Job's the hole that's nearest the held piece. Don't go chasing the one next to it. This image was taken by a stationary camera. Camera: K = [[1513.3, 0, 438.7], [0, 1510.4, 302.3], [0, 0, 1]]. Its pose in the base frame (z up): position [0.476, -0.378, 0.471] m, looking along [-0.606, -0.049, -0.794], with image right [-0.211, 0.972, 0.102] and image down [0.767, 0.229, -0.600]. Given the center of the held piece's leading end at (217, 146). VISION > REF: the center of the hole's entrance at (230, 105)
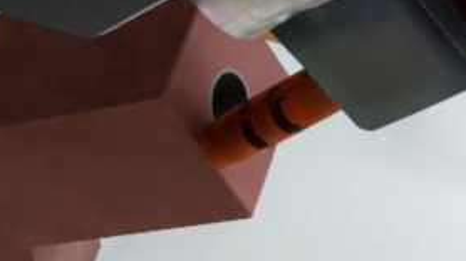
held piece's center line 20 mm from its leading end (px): (305, 98)
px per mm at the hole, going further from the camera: 3.2
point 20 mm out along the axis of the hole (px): (335, 87)
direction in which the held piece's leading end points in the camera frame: [-0.76, 0.32, 0.56]
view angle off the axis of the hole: 58°
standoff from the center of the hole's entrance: 1 mm
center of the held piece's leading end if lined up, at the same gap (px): (235, 105)
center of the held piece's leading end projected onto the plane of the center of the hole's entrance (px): (212, 147)
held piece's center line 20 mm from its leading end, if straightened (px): (324, 129)
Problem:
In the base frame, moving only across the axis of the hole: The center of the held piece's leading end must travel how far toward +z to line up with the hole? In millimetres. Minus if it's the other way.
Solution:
0
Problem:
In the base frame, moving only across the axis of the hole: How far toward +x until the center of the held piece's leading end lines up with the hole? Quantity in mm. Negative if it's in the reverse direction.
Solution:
-10
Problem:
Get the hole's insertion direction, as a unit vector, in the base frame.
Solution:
[0.00, -0.88, -0.48]
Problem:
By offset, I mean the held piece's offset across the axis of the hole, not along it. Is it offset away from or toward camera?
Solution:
Toward
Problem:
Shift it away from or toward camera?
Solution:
Away
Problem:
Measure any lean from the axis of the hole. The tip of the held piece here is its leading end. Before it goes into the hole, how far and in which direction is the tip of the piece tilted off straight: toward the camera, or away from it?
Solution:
8° away from the camera
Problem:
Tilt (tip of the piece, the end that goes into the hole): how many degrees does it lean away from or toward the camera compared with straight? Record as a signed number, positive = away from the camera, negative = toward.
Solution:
8°
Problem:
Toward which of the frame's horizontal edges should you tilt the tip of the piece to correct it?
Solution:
Toward the top edge
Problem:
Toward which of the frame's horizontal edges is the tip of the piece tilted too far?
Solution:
Toward the bottom edge
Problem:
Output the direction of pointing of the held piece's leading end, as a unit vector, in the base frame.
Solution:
[0.06, -0.70, -0.71]
